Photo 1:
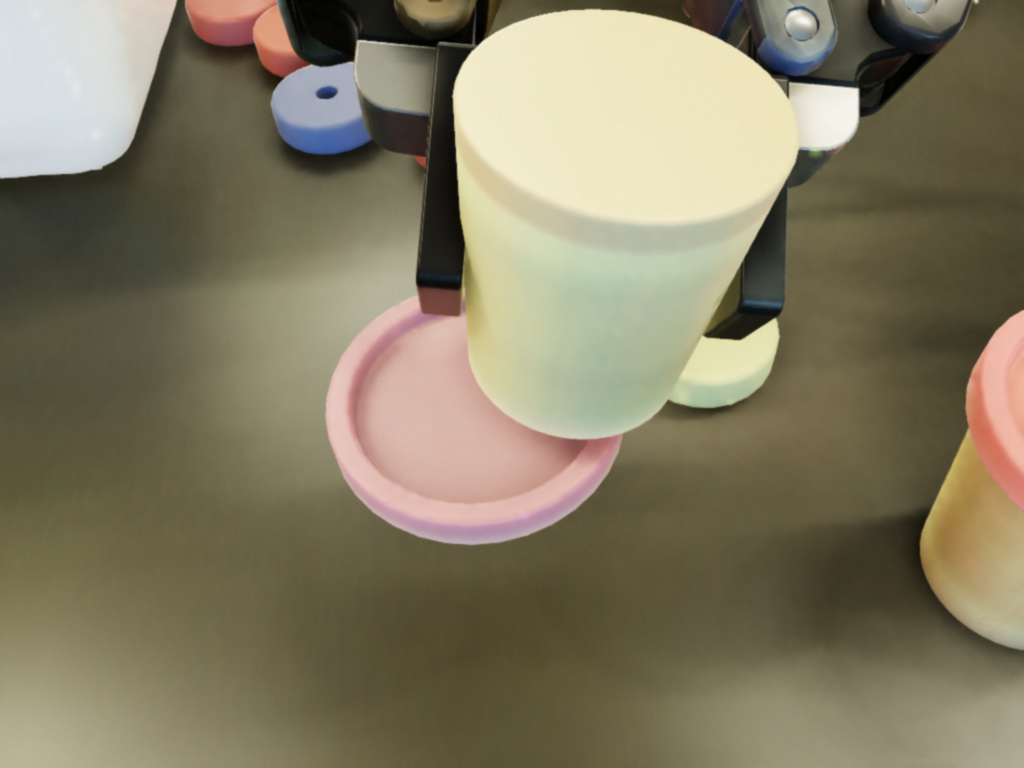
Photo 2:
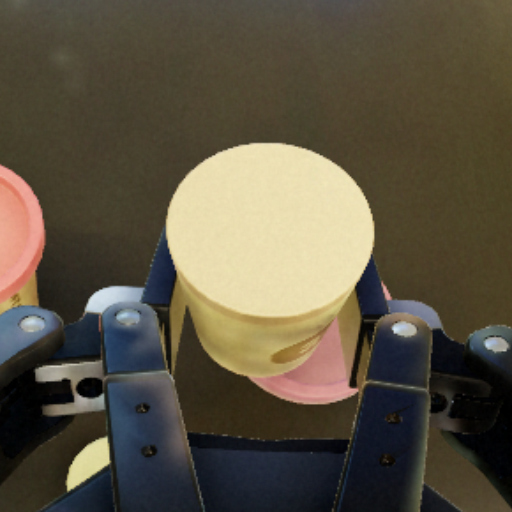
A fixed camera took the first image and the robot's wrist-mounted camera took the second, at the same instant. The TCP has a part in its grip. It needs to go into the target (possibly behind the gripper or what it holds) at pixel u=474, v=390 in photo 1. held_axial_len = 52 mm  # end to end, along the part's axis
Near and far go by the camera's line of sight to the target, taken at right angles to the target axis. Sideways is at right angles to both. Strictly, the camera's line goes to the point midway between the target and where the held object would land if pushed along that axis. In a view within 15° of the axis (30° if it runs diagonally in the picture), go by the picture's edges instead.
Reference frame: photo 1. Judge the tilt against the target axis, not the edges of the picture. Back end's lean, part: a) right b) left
a
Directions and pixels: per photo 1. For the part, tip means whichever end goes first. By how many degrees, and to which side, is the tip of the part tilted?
8° to the left
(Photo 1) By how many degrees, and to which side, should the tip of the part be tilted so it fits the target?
8° to the right
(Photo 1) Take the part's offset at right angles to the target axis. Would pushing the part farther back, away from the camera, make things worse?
Yes
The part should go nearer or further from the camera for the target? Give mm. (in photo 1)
Nearer, 3.6 mm.
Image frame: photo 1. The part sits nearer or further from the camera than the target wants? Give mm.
Further, 3.6 mm.
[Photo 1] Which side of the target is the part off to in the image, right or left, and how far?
Right, 18.0 mm
